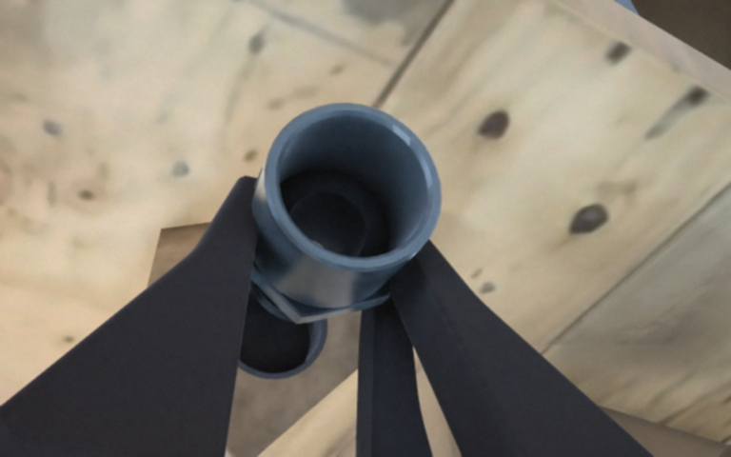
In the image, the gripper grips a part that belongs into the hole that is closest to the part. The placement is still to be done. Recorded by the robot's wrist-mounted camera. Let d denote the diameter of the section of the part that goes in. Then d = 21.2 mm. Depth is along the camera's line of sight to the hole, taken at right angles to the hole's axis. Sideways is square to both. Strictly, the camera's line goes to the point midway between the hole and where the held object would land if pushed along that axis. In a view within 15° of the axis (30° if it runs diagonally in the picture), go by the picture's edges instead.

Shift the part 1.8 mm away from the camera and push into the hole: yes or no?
No. That move goes the wrong way. Shift the part 1.8 mm toward the camera. Then guide it straight in.

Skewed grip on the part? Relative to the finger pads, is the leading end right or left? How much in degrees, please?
0 degrees
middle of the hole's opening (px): (273, 323)
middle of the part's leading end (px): (300, 270)
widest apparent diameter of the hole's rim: 99 px
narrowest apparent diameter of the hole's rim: 96 px
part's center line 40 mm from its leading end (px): (352, 188)
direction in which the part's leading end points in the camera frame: [-0.26, 0.34, 0.90]
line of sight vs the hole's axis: 16 degrees
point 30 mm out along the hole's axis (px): (295, 284)

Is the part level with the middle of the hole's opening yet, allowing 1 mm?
no
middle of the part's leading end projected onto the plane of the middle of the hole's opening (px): (275, 316)
